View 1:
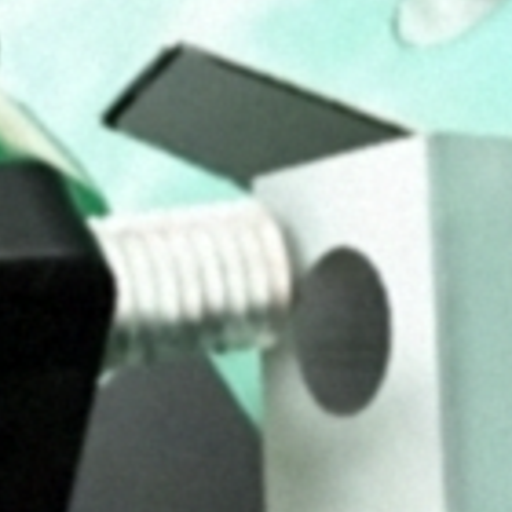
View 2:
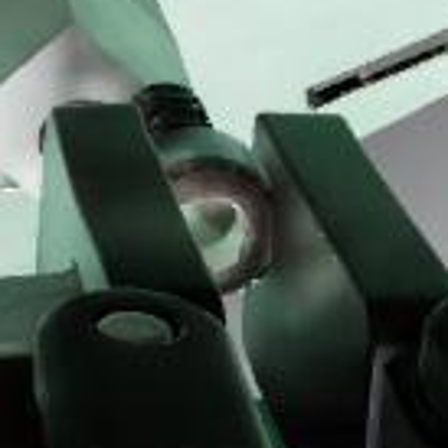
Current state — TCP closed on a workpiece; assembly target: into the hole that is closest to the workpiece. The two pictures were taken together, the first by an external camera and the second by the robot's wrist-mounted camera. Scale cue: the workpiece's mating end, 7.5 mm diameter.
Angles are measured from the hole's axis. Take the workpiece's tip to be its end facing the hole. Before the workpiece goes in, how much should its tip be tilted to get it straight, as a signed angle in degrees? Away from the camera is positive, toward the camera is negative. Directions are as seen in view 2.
-10°

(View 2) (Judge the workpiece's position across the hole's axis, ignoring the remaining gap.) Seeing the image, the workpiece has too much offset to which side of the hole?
The right

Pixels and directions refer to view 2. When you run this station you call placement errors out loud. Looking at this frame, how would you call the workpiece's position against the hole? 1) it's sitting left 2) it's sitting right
2

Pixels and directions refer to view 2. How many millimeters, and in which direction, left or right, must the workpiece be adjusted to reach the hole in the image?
7.3 mm, left
